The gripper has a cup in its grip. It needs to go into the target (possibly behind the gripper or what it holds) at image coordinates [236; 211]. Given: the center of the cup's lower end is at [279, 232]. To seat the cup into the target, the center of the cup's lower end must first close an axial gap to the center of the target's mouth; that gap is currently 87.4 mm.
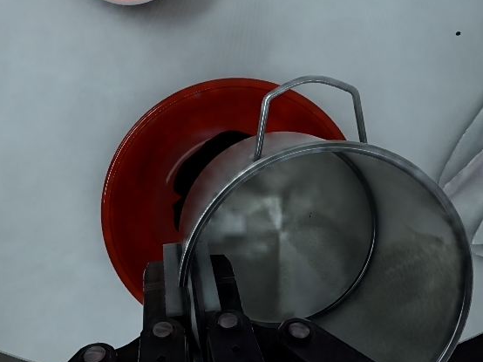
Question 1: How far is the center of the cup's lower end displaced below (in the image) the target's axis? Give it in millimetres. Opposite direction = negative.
-13.8
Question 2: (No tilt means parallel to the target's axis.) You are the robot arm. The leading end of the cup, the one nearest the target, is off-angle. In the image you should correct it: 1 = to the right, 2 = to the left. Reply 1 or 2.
2
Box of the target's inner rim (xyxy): [109, 86, 355, 329]
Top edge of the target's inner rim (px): [237, 85]
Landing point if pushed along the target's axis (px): [242, 189]
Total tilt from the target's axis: 2°
